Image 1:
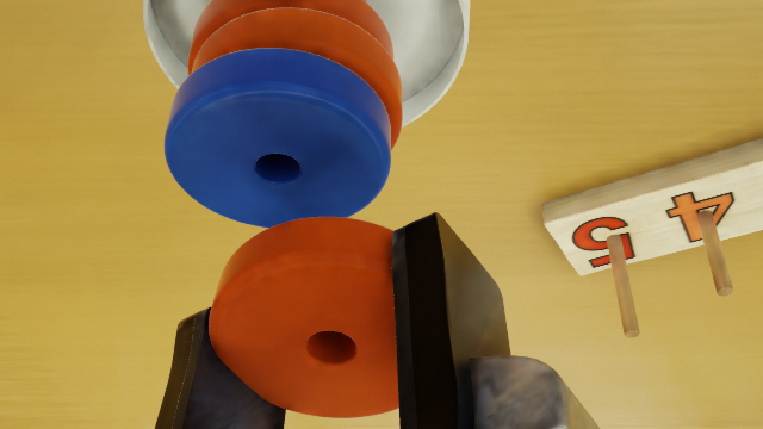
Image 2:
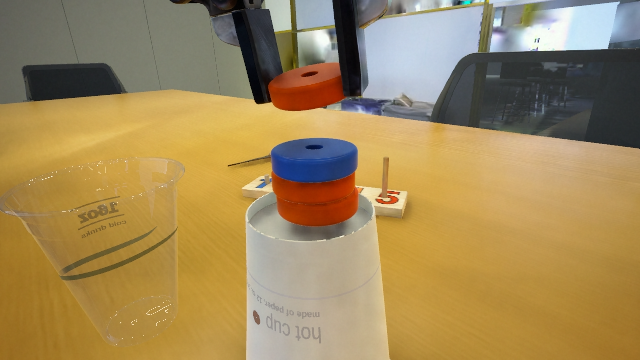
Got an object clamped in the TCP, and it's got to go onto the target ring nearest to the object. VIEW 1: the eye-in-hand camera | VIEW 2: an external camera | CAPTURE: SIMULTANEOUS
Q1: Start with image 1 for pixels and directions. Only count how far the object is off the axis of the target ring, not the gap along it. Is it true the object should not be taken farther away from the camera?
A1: Yes
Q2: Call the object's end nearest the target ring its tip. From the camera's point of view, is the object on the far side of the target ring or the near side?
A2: The far side
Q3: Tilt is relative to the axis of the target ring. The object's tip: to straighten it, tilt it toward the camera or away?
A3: Toward, by 13.5°.
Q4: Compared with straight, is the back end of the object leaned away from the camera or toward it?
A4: Toward the camera
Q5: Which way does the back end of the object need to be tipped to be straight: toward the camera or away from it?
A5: The back end needs to be tipped away from the camera.
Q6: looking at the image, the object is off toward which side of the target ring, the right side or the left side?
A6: the right side
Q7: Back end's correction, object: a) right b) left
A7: a
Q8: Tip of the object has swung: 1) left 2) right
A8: 2
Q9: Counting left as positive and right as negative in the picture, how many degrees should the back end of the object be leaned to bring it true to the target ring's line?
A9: -4.1°
